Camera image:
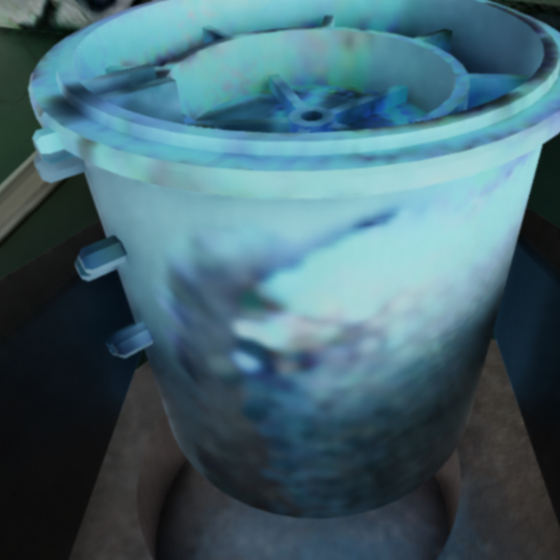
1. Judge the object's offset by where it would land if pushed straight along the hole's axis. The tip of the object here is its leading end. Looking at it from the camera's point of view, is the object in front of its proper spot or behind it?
behind

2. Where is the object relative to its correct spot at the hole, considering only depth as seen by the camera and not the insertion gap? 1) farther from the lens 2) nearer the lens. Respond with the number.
1

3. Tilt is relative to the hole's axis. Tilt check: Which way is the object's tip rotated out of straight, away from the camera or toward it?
The tip is rotated 7° away from the camera.

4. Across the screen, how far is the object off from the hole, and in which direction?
4.0 mm to the right

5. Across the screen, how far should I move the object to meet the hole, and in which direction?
4.0 mm to the left
